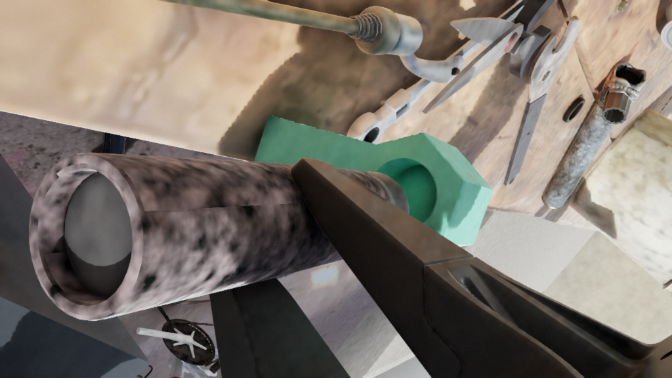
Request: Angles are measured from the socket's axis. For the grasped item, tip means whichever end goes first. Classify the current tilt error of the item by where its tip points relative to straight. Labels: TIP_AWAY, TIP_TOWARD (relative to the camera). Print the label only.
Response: TIP_AWAY

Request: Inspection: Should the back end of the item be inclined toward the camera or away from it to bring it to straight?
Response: The back end should be inclined 2° away from the camera.

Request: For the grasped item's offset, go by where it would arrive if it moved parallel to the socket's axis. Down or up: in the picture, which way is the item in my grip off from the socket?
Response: down

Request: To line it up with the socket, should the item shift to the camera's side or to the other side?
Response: the other side

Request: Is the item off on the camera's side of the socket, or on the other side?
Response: the camera's side

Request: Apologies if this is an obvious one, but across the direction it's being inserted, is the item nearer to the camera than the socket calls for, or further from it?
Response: nearer

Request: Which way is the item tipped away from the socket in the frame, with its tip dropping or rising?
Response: rising

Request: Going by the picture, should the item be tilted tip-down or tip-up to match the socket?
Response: tip-down

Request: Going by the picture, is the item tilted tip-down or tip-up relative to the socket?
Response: tip-up
